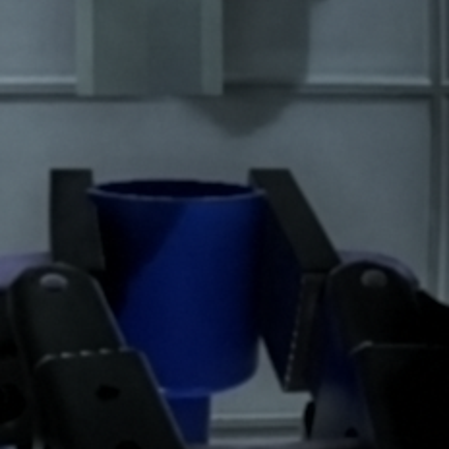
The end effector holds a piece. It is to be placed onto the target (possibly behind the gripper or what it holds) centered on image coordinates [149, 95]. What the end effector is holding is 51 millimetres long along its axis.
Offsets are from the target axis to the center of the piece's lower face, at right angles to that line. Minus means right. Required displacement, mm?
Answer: 4.3 mm

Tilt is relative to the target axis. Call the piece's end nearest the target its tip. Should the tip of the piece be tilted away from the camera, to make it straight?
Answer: Yes

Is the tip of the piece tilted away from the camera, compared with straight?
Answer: No
